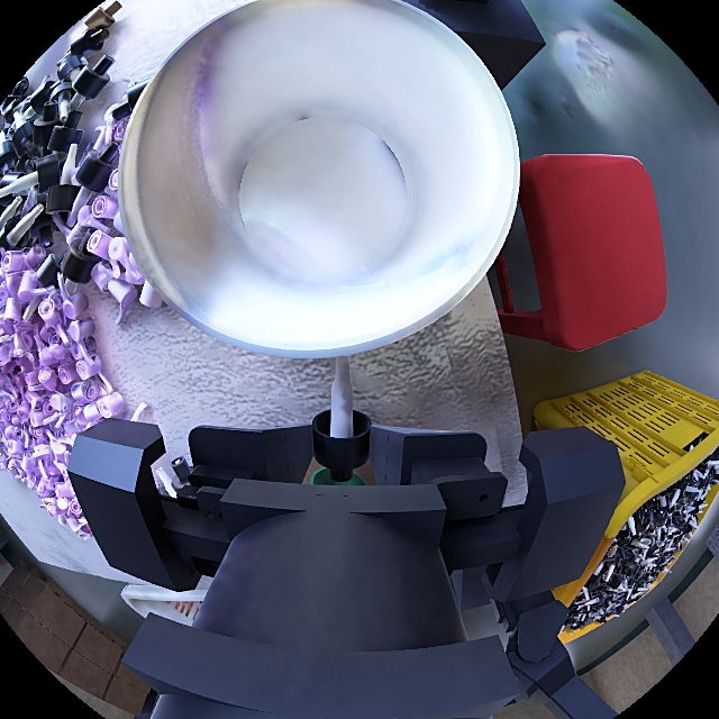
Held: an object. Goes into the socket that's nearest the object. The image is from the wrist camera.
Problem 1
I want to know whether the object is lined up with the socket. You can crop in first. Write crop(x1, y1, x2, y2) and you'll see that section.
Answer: crop(240, 310, 490, 560)
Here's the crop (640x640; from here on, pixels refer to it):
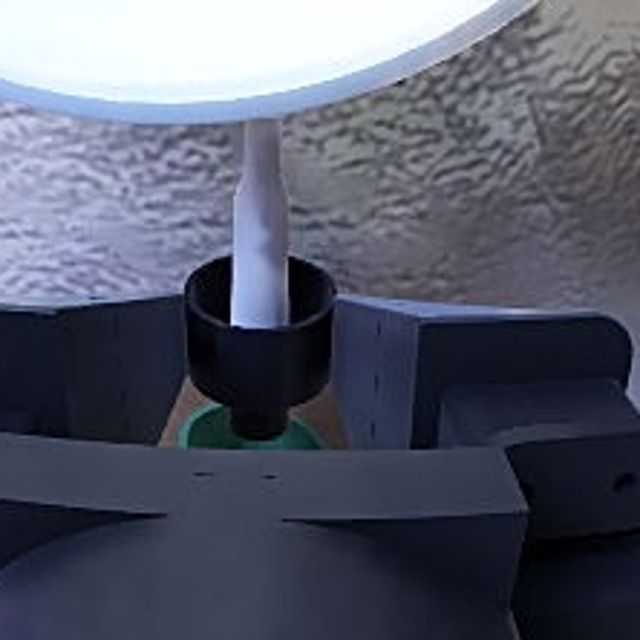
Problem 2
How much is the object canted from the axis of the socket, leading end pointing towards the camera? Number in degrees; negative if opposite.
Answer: -3
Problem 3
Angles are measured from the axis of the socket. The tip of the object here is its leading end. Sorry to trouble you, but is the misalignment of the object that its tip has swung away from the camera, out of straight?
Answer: Yes
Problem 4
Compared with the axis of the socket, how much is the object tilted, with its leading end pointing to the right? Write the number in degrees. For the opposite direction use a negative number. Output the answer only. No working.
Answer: 12
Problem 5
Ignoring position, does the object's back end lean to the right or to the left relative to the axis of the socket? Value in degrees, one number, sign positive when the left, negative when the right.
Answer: 12
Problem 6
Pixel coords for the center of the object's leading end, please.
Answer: (259, 421)
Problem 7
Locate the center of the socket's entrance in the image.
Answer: (255, 449)
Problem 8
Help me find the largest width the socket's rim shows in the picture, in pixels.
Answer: 140
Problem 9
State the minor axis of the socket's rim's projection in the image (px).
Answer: 89
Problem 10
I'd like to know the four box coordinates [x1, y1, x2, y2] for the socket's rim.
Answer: [186, 404, 323, 499]
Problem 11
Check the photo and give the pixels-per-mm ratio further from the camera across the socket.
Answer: 2.8
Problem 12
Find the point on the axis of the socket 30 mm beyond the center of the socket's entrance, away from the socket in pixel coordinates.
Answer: (286, 347)
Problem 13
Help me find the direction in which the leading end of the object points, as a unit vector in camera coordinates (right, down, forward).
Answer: [-0.04, 0.94, 0.33]
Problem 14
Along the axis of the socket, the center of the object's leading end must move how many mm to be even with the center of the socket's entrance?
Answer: 10.1 mm
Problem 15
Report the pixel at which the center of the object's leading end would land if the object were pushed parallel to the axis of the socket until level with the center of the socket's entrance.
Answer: (249, 453)
